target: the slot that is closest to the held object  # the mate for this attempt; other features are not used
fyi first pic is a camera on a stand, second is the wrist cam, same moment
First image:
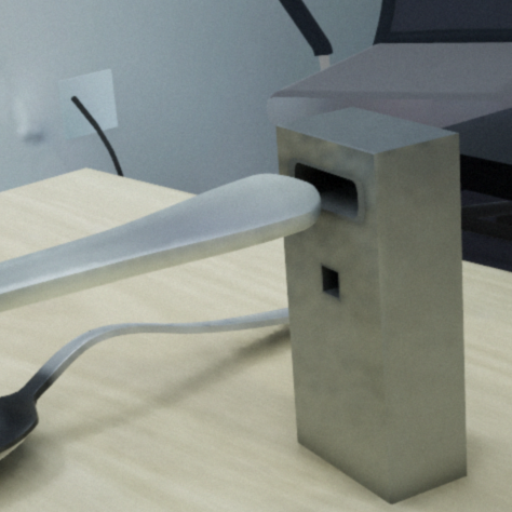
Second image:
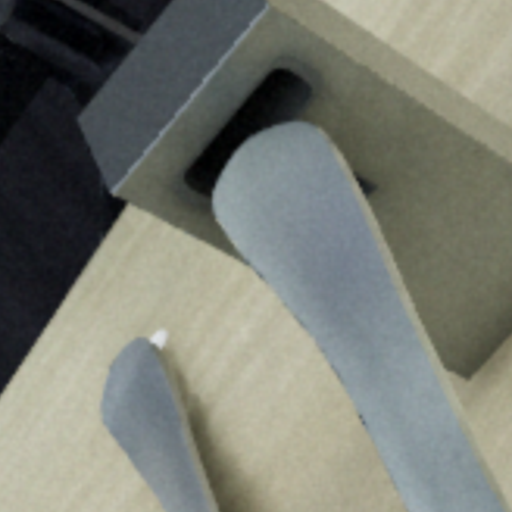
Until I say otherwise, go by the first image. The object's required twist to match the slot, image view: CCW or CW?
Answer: CCW
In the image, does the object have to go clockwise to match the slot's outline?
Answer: No.
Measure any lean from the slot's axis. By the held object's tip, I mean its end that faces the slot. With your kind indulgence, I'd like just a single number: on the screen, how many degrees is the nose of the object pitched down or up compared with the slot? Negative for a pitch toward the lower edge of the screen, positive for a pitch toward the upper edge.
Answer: +3°
